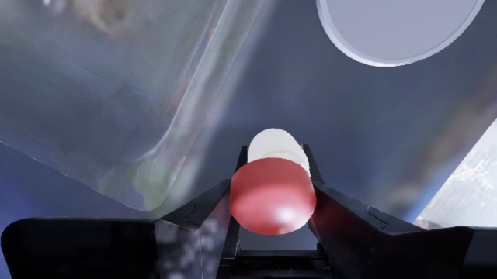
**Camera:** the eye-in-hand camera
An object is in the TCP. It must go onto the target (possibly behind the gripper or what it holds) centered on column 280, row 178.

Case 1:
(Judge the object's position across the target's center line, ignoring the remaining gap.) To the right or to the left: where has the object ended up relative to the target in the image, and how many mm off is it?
To the left, 6.3 mm
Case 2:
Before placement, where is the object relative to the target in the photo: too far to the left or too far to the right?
It's too far to the left.
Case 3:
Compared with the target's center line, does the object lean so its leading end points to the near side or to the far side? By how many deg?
Near side, 25.4°
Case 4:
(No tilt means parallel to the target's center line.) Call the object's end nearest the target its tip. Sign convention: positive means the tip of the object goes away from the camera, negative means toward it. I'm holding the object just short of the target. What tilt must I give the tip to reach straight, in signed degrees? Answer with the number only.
25.4
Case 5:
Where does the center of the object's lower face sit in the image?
[270, 187]
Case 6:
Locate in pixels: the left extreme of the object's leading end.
[231, 192]
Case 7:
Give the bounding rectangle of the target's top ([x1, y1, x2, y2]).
[251, 149, 309, 204]
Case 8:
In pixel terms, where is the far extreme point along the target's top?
[285, 205]
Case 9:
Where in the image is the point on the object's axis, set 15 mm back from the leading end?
[272, 212]
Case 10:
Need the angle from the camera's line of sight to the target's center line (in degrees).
22.5°
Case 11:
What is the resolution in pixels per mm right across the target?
1.8
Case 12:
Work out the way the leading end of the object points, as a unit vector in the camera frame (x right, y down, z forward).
[0.01, -0.59, 0.80]
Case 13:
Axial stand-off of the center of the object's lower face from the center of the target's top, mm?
9.7 mm
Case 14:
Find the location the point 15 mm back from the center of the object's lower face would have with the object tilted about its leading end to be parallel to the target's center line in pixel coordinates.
[271, 201]
